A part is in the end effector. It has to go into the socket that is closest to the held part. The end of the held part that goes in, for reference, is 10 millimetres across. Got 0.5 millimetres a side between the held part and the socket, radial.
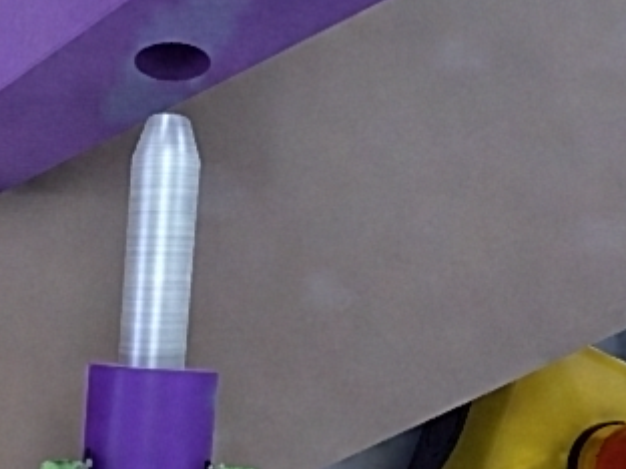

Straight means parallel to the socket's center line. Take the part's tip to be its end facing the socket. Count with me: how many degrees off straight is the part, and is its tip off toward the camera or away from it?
10 degrees, toward the camera.
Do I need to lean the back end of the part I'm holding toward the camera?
Yes.
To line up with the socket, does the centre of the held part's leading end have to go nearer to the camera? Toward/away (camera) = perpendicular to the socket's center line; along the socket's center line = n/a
Yes
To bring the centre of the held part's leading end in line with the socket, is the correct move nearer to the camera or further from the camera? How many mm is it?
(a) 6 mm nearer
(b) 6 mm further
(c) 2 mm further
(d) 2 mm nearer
d
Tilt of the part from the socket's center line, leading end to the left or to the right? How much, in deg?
1° right
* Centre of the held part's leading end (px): (168,118)
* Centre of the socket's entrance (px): (172,62)
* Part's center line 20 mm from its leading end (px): (158,257)
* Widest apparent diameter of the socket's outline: 77 px
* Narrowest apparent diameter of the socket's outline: 38 px
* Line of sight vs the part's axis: 76°
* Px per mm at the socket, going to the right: 7.0
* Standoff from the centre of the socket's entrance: 7 mm
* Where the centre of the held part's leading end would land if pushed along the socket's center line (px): (171,71)
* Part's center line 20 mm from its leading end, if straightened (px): (161,253)
